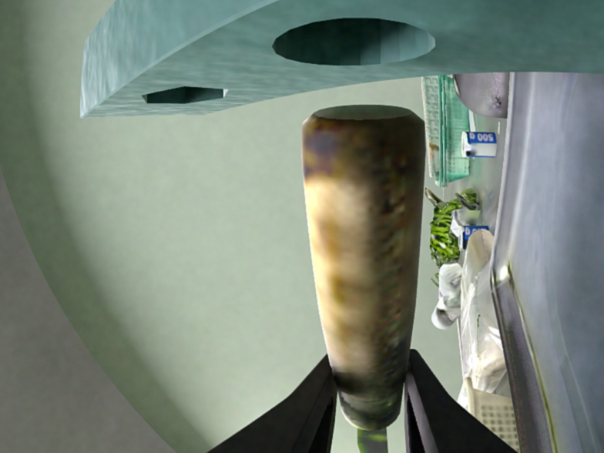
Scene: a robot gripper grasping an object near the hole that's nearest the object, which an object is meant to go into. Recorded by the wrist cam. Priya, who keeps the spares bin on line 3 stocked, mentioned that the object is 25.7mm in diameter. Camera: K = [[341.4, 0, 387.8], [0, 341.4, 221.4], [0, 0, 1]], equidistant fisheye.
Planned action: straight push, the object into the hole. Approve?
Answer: No. Tilt the object's back end 15 deg toward the camera, pivoting on its leading end. Shift the object 3 mm toward the camera. Then slide it straight in.
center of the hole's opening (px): (353, 46)
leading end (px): (363, 111)
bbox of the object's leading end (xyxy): [304, 103, 422, 121]
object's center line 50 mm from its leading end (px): (367, 304)
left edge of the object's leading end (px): (304, 113)
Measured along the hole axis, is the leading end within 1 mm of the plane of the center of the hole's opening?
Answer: no
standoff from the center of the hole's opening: 13 mm
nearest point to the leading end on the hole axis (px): (354, 109)
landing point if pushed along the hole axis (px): (362, 50)
